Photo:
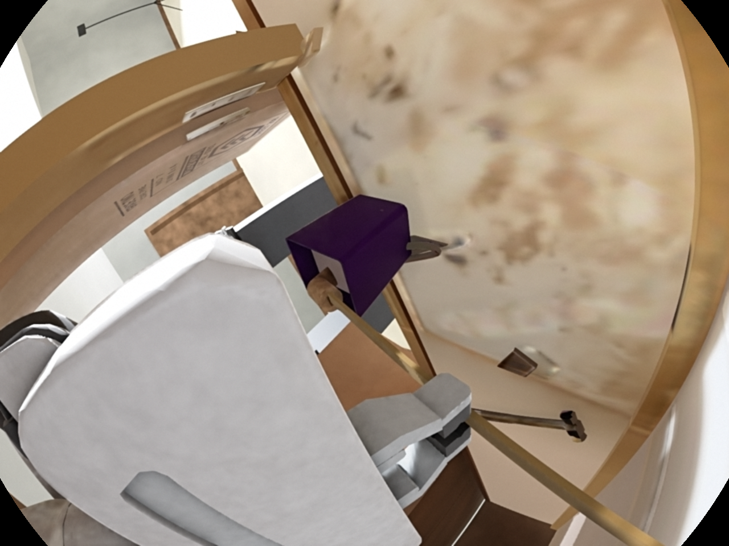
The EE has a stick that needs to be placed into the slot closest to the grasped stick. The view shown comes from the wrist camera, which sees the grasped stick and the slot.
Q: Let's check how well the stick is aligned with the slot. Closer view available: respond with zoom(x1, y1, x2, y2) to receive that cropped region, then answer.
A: zoom(290, 250, 390, 350)
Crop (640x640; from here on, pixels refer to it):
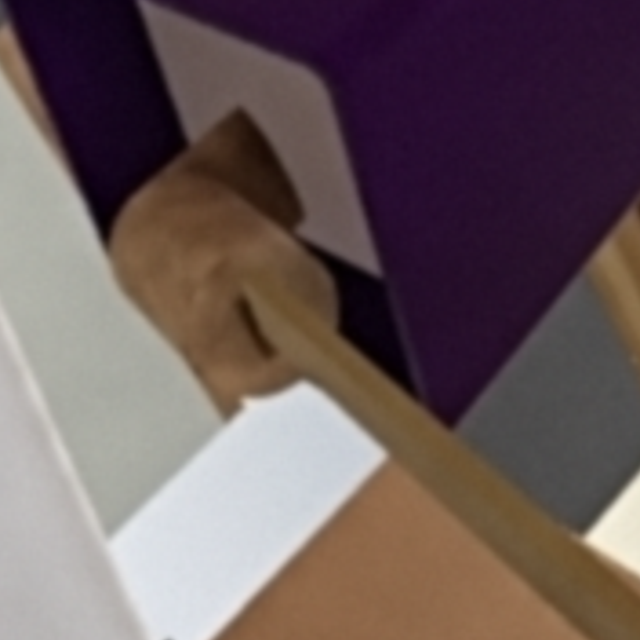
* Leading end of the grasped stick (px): [260, 300]
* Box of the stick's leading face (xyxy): [239, 265, 282, 334]
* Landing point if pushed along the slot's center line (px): [228, 271]
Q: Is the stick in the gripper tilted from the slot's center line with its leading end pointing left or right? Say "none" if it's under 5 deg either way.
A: none
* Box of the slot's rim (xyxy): [231, 281, 294, 362]
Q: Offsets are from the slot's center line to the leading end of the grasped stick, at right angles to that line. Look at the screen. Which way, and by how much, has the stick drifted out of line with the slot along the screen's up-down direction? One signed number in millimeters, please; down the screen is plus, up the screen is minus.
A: -8 mm
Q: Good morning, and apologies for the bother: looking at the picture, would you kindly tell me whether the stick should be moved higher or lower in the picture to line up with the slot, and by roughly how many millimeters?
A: Lower, by 8 mm
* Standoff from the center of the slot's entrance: 12 mm
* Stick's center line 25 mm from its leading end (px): [339, 372]
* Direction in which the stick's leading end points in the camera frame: [-0.47, -0.26, 0.84]
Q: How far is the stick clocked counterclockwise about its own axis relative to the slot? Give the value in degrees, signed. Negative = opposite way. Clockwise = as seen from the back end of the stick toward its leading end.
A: -8
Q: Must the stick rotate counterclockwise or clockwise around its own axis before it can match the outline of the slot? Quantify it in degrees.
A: 8 deg counterclockwise
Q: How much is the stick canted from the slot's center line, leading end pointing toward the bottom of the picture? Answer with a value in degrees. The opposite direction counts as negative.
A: -1
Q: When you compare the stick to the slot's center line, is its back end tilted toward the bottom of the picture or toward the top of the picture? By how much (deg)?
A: 1 deg down
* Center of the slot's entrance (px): [263, 322]
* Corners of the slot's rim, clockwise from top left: [231, 301], [259, 281], [294, 342], [266, 362]
